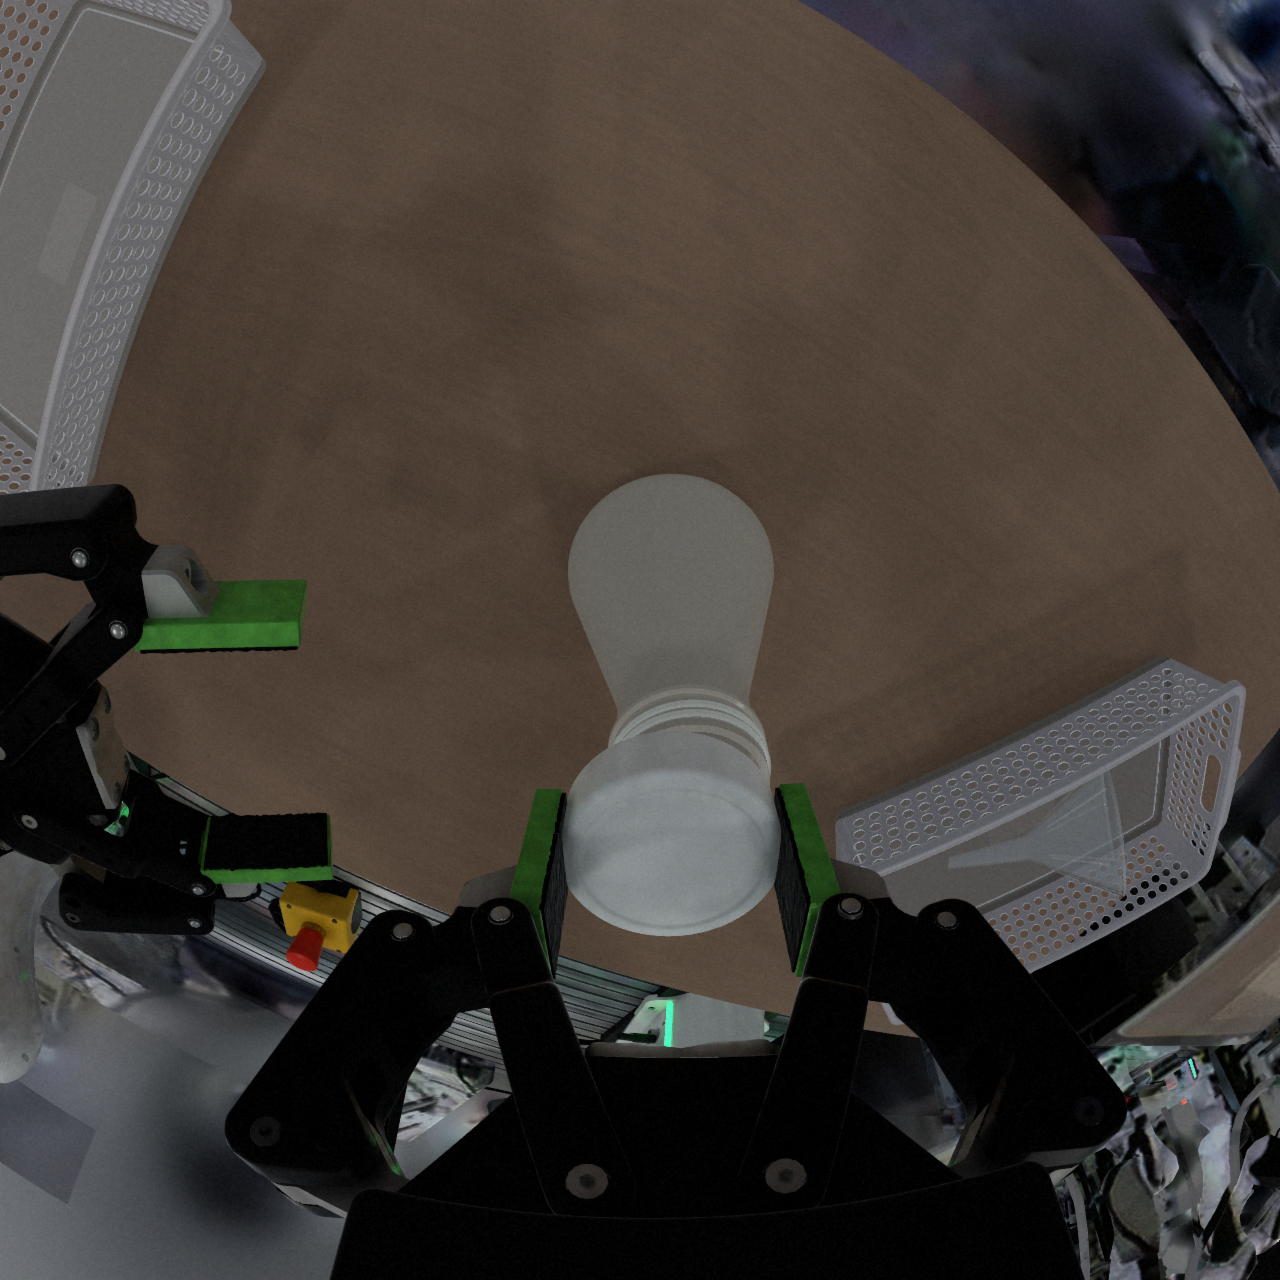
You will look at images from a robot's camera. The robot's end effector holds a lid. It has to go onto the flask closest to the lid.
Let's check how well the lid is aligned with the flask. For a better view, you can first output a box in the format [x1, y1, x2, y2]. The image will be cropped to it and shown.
[530, 630, 880, 980]
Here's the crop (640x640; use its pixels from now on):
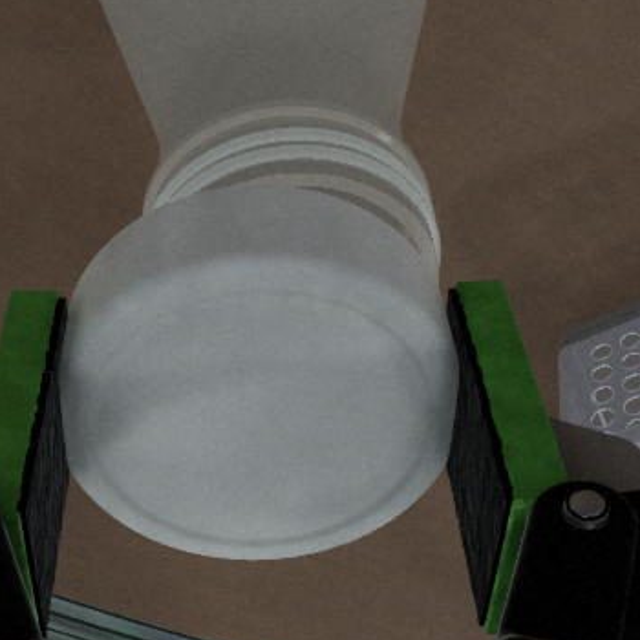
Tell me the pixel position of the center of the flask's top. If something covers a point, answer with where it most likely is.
(295, 292)
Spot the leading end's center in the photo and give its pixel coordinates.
(256, 343)
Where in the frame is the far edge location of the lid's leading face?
(266, 477)
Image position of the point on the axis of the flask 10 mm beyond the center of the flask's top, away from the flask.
(298, 337)
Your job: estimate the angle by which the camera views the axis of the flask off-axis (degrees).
42°
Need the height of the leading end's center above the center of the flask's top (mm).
14 mm
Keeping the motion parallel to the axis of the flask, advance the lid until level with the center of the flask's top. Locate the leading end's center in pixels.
(253, 277)
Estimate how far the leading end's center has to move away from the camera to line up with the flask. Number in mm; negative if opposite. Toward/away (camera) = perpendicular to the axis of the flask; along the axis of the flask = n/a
4
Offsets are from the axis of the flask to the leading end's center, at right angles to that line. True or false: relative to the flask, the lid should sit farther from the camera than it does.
True
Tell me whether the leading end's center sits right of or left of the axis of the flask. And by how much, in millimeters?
left, 6 mm
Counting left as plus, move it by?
-6 mm
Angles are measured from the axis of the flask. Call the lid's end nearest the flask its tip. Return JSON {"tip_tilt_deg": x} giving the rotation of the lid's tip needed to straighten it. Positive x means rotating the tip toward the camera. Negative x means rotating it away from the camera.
{"tip_tilt_deg": 6}
